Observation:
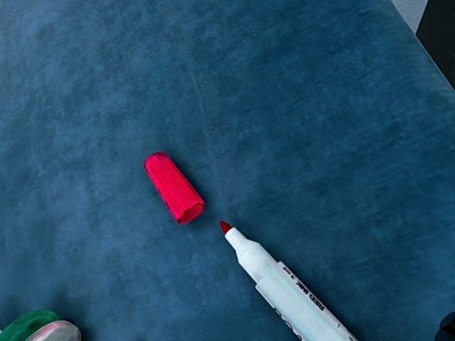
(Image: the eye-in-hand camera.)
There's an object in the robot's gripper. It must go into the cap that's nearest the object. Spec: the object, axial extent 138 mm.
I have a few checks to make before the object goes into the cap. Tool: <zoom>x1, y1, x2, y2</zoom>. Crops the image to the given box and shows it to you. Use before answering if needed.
<zoom>150, 130, 300, 280</zoom>
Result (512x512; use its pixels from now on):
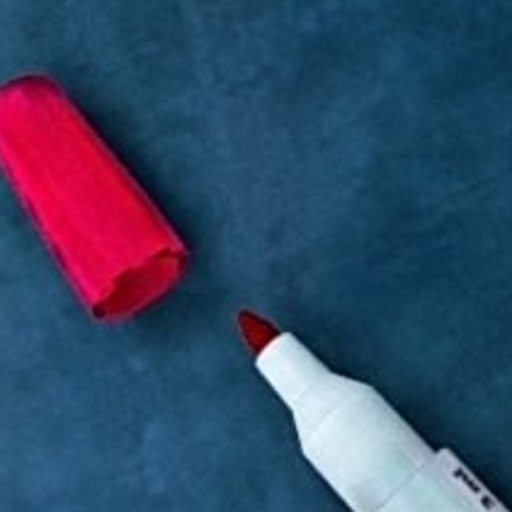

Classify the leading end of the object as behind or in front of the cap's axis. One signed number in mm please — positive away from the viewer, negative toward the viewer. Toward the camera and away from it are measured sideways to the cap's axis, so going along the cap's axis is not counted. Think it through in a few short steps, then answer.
Leading end at (240, 313), cap at (142, 284)
Gap along the axis ≈ 13.7 mm
Pushed straight in, it lands at (186, 240)
Its miss has a component of 10.5 px toward the viewer
Scale that way ≈ 2.5 px/mm
Offset = 10.5 / 2.5 = 4.2 mm
Answer: -4.2

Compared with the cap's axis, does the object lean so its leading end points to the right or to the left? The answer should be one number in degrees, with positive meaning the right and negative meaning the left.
-6
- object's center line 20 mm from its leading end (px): (338, 420)
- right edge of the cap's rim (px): (177, 259)
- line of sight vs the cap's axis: 69°
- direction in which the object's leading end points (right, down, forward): [-0.65, -0.62, 0.43]
